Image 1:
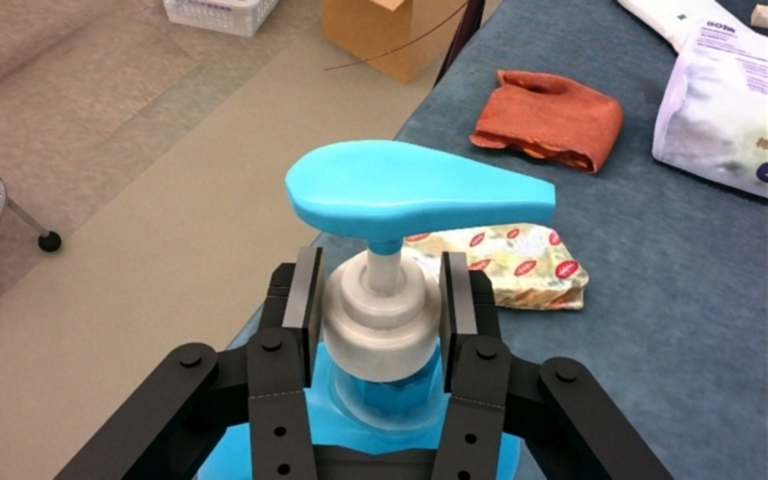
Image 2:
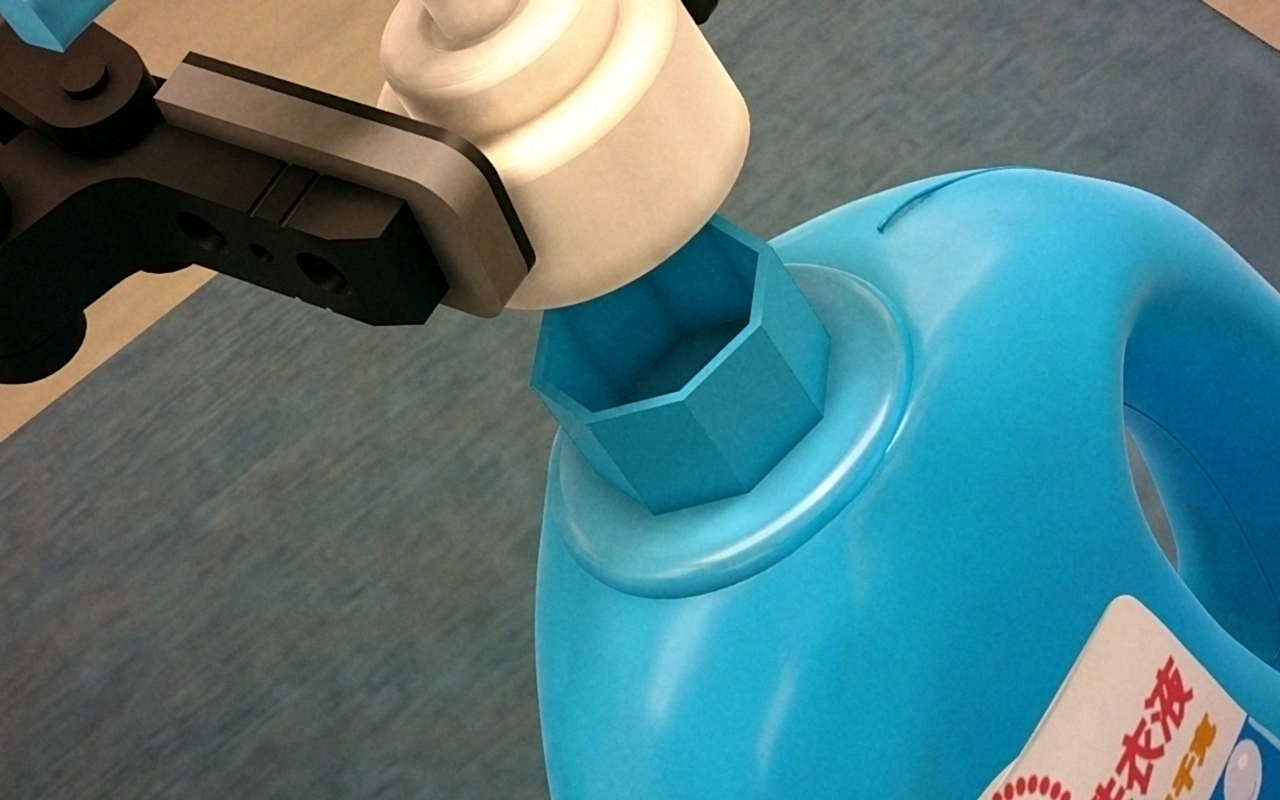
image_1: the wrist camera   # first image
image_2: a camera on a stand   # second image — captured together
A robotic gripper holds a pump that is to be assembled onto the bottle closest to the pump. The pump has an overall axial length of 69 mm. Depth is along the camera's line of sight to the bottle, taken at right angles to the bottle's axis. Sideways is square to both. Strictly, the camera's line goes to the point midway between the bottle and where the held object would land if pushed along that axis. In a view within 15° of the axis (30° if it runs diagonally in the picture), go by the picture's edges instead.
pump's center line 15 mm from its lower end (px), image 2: [532, 85]
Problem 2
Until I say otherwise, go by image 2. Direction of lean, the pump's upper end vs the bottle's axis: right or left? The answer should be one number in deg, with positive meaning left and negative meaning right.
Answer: 0
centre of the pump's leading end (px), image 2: [598, 183]
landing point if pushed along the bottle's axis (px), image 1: [379, 356]
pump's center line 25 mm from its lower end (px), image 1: [382, 282]
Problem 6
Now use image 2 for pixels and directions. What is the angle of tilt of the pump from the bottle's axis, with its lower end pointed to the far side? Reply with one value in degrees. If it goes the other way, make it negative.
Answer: -1
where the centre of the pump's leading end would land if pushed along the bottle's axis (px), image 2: [661, 274]
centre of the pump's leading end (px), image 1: [380, 331]
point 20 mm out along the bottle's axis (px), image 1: [399, 316]
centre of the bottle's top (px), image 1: [396, 351]
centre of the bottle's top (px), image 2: [649, 315]
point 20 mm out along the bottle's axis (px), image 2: [563, 191]
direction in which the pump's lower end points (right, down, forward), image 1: [-0.03, 0.65, 0.76]
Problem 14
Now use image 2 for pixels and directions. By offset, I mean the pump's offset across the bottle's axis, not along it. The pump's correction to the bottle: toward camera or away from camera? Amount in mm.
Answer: Toward camera, 4.7 mm.
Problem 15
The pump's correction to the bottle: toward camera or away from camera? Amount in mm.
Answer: Toward camera, 4.7 mm.
